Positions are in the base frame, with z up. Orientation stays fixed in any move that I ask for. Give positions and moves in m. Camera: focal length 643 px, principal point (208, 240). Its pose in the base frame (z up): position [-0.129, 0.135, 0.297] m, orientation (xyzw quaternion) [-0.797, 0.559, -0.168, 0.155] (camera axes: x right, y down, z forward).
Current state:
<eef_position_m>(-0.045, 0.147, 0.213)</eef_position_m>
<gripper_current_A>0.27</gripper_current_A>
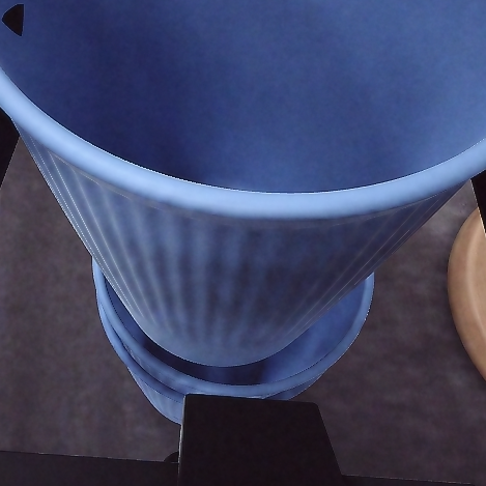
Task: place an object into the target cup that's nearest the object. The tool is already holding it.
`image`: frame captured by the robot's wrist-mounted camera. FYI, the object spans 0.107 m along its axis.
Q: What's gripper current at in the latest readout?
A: 0.27 A

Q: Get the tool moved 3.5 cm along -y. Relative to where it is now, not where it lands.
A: (0.000, -0.035, 0.000)
